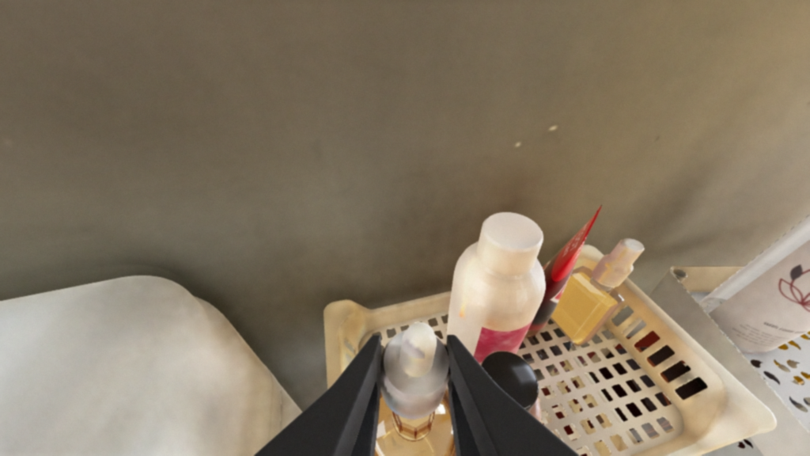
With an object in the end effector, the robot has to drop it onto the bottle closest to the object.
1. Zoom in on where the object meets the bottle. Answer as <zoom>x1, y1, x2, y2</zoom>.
<zoom>300, 266, 490, 456</zoom>
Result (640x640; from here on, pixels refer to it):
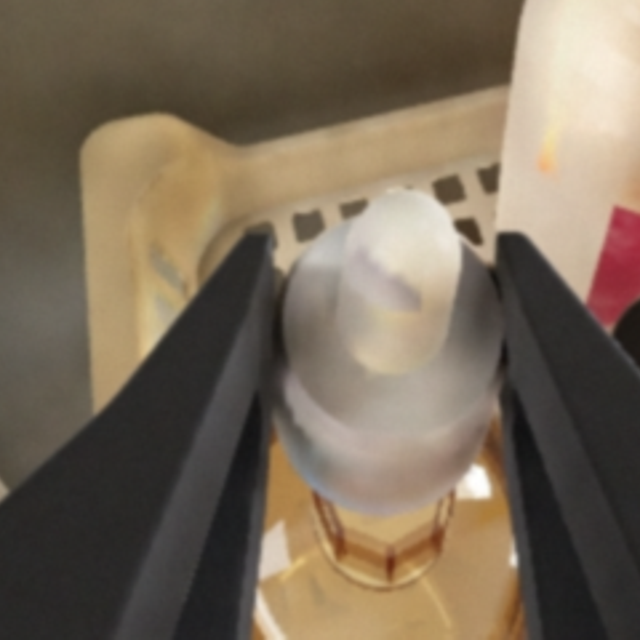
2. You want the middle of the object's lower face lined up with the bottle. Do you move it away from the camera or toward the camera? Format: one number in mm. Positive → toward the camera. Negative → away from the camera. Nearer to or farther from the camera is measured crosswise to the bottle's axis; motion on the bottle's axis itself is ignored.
-1.7
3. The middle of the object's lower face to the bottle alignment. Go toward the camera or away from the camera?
away
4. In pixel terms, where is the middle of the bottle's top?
(383, 468)
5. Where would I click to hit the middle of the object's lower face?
(381, 386)
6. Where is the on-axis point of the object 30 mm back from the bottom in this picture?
(382, 258)
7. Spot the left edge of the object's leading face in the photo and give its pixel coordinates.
(270, 385)
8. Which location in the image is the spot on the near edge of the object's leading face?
(382, 516)
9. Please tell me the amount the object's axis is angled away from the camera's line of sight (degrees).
20°
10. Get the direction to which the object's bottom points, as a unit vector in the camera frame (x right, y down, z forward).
[0.02, 0.74, 0.67]
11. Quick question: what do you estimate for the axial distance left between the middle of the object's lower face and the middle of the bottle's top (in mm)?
32.2 mm
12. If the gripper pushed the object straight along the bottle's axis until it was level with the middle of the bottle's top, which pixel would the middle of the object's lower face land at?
(382, 482)
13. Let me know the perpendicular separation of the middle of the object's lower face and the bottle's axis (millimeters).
1.7 mm
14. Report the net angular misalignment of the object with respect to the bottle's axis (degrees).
1°
